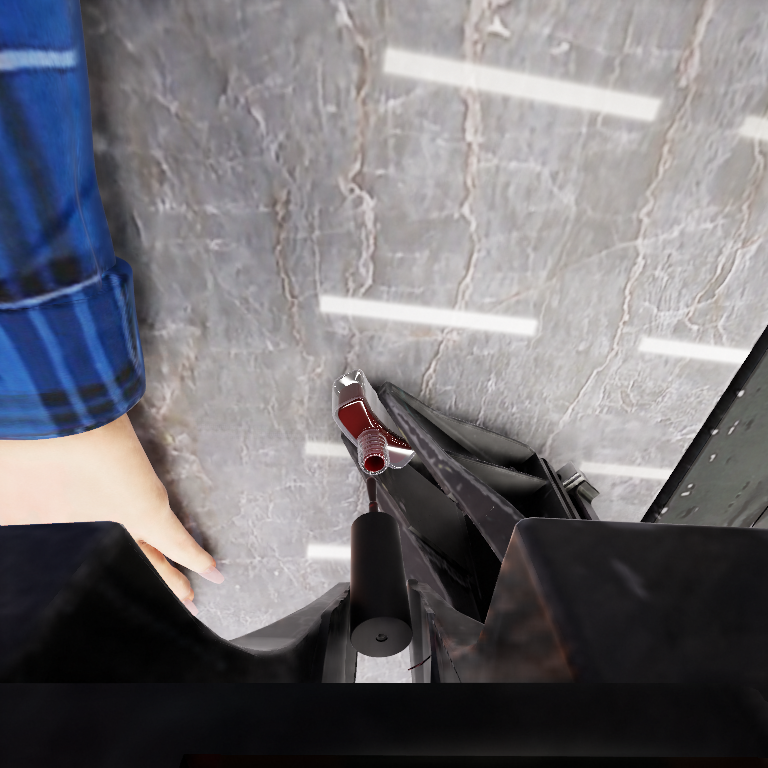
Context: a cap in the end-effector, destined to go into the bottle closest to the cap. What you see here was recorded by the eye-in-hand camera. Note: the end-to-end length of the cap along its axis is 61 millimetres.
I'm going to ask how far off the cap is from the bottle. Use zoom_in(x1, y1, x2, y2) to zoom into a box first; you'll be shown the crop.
zoom_in(300, 450, 430, 580)
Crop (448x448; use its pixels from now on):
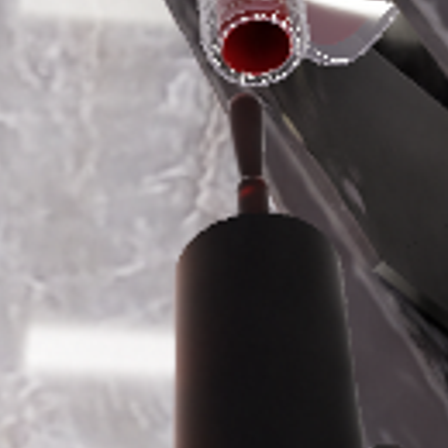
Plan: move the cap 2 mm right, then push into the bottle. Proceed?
No. Tilt the cap's rear end 5 deg to the far side, pivoting on its leading end. Then make that move, and slide it straight in.
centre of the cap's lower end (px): (245, 104)
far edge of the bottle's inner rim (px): (258, 73)
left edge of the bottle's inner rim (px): (222, 50)
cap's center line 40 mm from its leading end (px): (264, 409)
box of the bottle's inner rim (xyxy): [222, 21, 289, 73]
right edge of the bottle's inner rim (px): (290, 45)
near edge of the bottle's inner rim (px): (254, 21)
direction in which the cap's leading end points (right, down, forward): [-0.06, -0.43, 0.90]
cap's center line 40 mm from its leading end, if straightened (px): (265, 437)
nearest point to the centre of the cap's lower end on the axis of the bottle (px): (260, 103)
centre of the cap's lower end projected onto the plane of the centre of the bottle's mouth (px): (241, 48)
